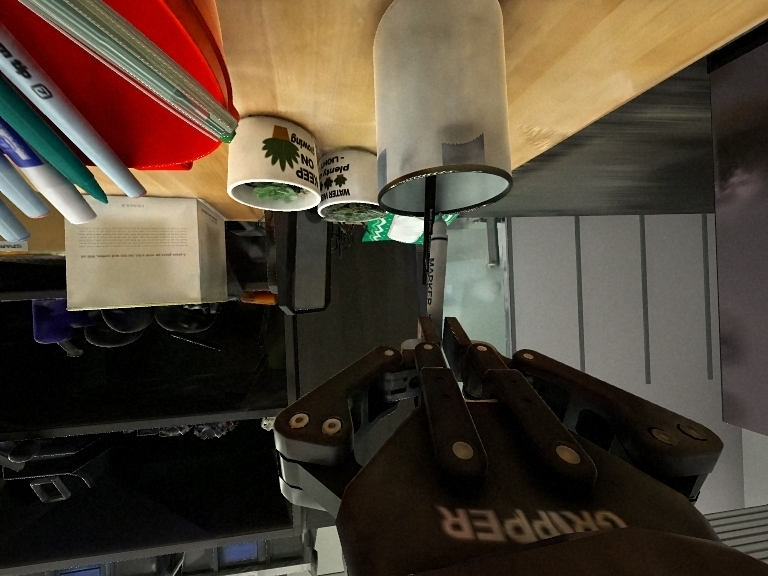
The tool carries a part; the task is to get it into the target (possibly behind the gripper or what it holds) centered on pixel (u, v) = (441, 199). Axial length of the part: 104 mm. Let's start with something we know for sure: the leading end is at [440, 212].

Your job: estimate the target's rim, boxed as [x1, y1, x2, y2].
[382, 171, 508, 216]

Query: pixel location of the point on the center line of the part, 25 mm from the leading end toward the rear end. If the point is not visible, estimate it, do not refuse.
[438, 251]

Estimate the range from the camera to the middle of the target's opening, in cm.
16.3 cm

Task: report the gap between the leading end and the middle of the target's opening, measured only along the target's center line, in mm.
3

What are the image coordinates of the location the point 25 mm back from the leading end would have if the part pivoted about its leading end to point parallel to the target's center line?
[442, 251]

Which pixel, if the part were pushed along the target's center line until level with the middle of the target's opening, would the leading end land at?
[440, 208]

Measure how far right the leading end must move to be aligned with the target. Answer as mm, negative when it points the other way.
1

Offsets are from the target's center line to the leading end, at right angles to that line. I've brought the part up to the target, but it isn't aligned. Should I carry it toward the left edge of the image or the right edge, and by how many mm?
The right edge, 1 mm

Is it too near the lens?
No

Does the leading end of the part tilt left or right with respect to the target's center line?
Right

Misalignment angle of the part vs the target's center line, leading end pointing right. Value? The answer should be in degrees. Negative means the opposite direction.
5

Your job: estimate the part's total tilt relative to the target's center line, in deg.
6
